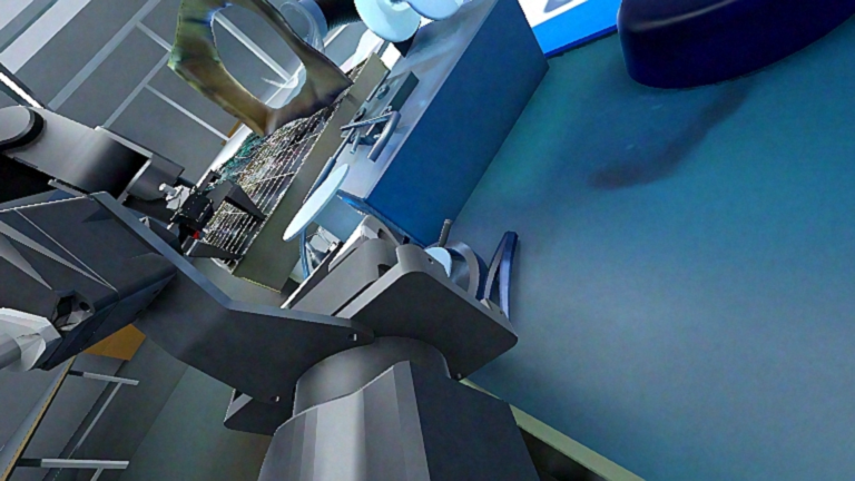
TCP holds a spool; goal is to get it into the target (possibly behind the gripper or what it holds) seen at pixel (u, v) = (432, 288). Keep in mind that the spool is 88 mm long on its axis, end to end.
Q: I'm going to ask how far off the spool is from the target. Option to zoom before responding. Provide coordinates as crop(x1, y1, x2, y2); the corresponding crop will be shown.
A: crop(290, 160, 520, 390)
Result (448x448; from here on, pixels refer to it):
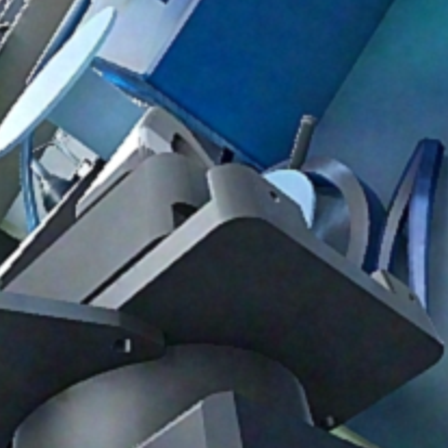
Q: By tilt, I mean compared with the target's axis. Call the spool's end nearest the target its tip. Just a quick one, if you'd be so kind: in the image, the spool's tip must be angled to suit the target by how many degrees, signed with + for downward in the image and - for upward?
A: -5°
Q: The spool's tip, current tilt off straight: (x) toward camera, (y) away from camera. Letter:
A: x
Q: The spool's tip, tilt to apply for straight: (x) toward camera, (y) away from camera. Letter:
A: y
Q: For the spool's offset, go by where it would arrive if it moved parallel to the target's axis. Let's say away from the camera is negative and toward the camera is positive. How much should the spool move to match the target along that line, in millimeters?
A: +6 mm
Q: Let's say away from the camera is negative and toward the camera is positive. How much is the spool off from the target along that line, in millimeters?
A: -6 mm
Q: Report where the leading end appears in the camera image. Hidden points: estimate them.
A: (255, 235)
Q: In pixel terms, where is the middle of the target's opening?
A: (277, 249)
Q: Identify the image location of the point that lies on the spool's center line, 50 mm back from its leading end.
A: (150, 153)
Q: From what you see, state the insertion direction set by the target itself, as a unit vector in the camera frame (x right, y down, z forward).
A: [0.63, 0.48, 0.61]
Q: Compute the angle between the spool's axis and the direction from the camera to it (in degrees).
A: 59°
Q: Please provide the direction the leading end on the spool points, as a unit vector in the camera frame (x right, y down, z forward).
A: [0.67, 0.58, 0.46]
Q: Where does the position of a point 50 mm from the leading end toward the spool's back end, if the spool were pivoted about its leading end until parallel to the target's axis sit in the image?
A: (151, 170)
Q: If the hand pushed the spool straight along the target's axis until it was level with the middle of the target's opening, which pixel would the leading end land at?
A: (268, 243)
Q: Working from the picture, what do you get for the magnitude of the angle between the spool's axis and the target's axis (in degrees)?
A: 10°
